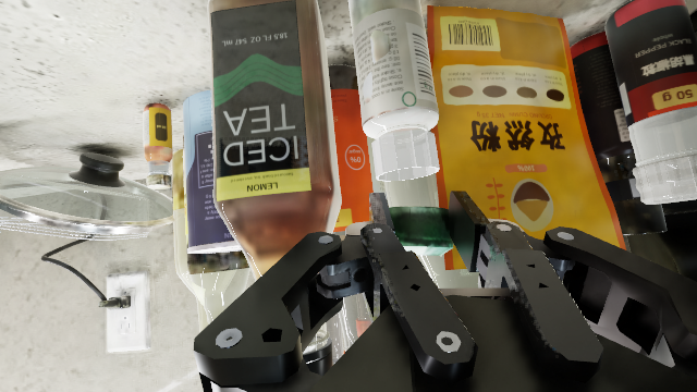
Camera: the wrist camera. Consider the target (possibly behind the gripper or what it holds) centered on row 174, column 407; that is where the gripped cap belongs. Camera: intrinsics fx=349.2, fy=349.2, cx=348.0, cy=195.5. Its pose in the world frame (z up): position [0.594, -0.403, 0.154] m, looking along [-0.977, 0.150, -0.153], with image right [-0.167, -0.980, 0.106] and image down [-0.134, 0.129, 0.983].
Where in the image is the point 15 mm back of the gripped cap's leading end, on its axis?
x=412, y=239
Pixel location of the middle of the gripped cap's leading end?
x=412, y=210
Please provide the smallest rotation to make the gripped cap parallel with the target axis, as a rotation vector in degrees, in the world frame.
[7, -1, 0]
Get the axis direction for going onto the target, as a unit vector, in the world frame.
[0.00, 0.00, -1.00]
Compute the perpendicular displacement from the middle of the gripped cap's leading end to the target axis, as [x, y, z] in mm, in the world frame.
[1.6, 0.3, 0.0]
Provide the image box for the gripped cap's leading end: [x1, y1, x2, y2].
[375, 205, 451, 214]
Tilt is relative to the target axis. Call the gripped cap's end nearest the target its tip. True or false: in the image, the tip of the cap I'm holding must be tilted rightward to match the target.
False
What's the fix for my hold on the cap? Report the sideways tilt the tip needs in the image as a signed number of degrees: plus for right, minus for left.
-7°
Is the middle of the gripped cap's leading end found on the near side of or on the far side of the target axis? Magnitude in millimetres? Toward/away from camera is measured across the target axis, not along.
Unclear from this view: somewhere between 9.0 mm to the near side and 4.0 mm to the far side. A closer look or another angle would help.
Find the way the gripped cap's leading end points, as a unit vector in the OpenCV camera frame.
[0.01, -0.99, 0.15]
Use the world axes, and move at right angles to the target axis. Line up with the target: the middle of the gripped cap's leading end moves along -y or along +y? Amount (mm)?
0.3 mm +y
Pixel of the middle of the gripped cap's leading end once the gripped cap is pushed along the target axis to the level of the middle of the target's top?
x=407, y=174
